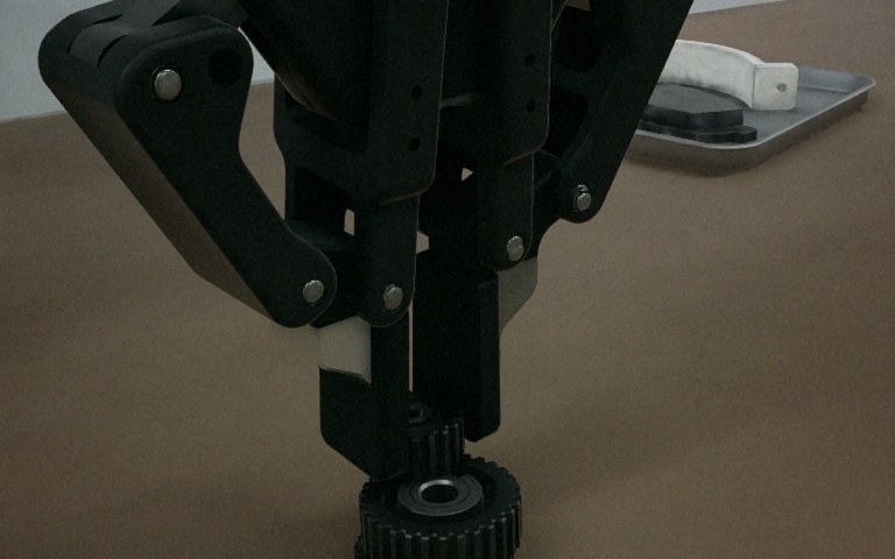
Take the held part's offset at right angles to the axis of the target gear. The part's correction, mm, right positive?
5.3 mm
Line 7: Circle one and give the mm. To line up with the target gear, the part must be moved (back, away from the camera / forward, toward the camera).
Forward, toward the camera, 15.0 mm
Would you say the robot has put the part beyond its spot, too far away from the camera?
Yes
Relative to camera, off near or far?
Far
